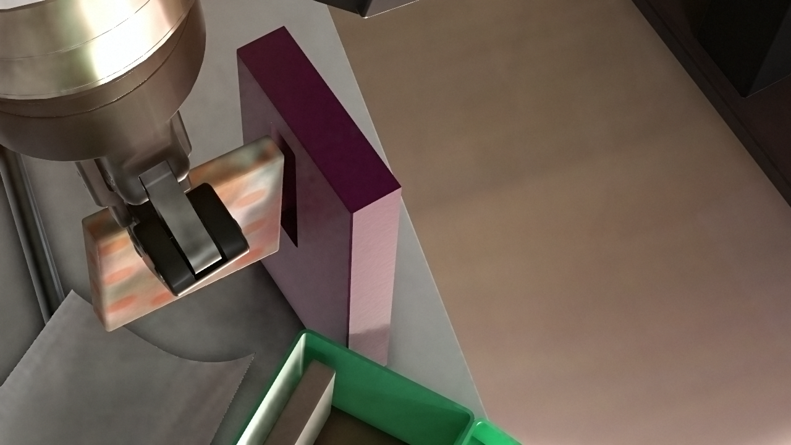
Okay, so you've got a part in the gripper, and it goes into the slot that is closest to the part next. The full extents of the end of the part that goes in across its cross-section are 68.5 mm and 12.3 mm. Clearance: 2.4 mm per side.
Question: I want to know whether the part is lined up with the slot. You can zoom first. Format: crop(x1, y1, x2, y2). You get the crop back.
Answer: crop(20, 20, 360, 360)
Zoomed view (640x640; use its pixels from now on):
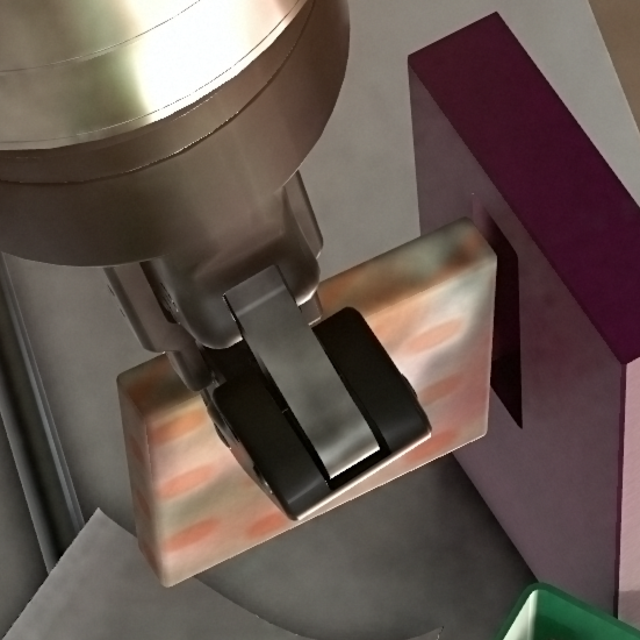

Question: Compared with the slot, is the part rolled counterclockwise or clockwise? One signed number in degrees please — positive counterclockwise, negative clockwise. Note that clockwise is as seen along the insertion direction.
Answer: 1
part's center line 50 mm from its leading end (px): (260, 437)

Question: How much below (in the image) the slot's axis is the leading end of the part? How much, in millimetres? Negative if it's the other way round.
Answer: 0.2

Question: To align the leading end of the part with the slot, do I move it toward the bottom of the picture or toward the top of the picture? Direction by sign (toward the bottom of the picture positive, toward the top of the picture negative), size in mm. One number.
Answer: -0.2
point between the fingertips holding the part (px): (248, 368)
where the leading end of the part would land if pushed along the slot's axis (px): (499, 317)
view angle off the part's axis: 73°
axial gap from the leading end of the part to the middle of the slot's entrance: 4.6 mm
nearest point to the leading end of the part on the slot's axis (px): (478, 326)
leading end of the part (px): (479, 327)
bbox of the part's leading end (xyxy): [460, 211, 500, 435]

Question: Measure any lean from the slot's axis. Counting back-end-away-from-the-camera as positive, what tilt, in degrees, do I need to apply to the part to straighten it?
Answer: 4 degrees

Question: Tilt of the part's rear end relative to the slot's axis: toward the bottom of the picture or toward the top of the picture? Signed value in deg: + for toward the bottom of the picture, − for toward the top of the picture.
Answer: -1
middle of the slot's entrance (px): (498, 316)
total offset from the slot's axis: 0.3 mm
